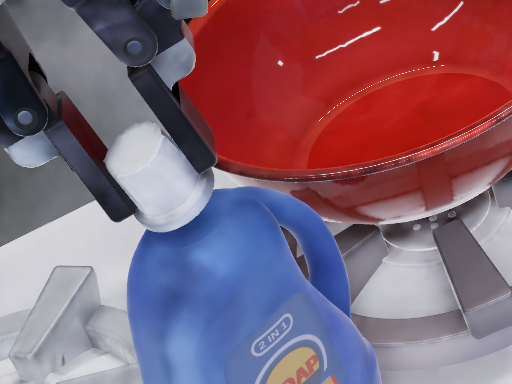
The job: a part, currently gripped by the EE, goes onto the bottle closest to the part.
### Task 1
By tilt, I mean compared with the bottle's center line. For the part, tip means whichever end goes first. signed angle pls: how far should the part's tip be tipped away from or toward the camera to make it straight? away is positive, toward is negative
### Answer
-7°
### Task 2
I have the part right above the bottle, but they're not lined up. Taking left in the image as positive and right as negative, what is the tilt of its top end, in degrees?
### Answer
14°
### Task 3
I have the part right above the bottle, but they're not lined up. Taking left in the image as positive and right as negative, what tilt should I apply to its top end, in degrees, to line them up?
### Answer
-14°
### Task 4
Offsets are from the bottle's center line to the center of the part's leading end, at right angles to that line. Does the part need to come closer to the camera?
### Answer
No.
